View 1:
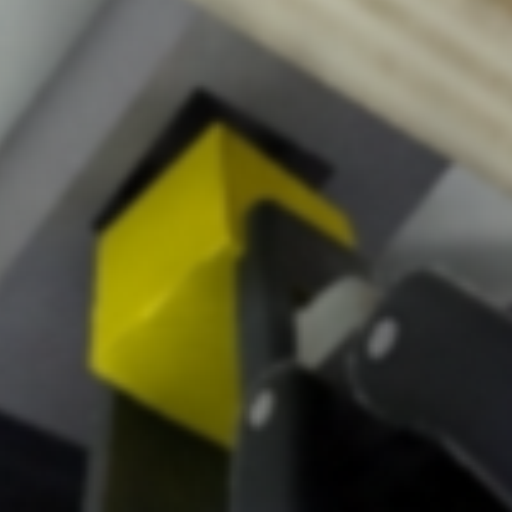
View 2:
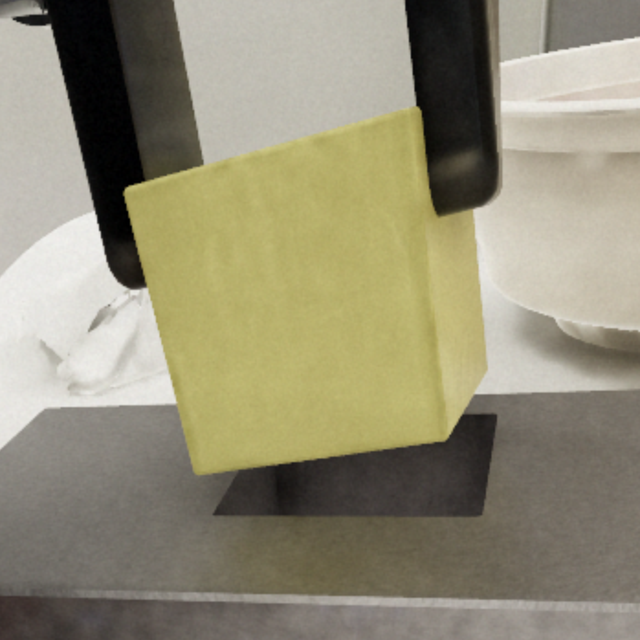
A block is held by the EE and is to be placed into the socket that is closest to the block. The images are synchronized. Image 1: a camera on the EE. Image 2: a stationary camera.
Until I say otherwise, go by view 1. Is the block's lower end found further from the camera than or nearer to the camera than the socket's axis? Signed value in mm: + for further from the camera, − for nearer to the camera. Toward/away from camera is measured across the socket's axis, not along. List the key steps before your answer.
View 1: leading end at x=224, y=226, socket at x=215, y=198
View 2: leading end at x=347, y=422, socket at x=362, y=461
Let g be the gap along the axis, d the offset away from view 1's camera, and s the offset to the right in view 1
s ≈ -0.4 mm
In view 1 it looks 4.9 mm out along the axis: 0.57 g + 0.82 d = 4.9
In view 2 it looks 4.7 mm out along the axis: 0.93 g - 0.27 d - 0.26 s = 4.7
Solving: g = 5.6 mm, d = 2.1 mm
Answer: 2.1
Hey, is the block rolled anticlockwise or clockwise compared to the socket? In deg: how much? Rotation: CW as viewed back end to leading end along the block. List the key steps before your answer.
Across its leading end, its midline runs from x=165, y=281 to x=284, y=169
Matched to the socket, that would run from x=171, y=284 to x=279, y=166
So it's rolled about 4° clockwise
Answer: clockwise, 4°
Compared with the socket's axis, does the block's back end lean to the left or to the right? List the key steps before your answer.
Leading end at x=224, y=226
20 mm back along its center line: x=231, y=309
If it were straight, that would be at x=253, y=301
The difference has a component of 23.1 px to the left
At about 6.64 px/mm, that's 23.1 / 6.64 = 3.5 mm
Its back end leans asin(3.5 / 20) = 10° that way, so its leading end points to the right
Answer: left
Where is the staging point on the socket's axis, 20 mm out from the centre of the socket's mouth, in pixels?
x=242, y=267
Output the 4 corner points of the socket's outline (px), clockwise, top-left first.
x=197, y=85, x=337, y=168, x=231, y=301, x=88, y=228
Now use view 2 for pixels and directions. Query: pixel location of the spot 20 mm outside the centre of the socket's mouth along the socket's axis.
x=357, y=291
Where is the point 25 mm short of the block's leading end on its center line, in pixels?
x=309, y=192
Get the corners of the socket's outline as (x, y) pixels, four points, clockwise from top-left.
x=270, y=419, x=498, y=413, x=482, y=516, x=211, y=516
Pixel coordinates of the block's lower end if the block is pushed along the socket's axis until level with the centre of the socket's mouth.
x=348, y=466
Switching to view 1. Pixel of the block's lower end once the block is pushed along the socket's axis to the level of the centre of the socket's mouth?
x=217, y=208
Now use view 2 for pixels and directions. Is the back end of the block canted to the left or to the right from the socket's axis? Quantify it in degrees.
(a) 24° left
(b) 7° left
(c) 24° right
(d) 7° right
b
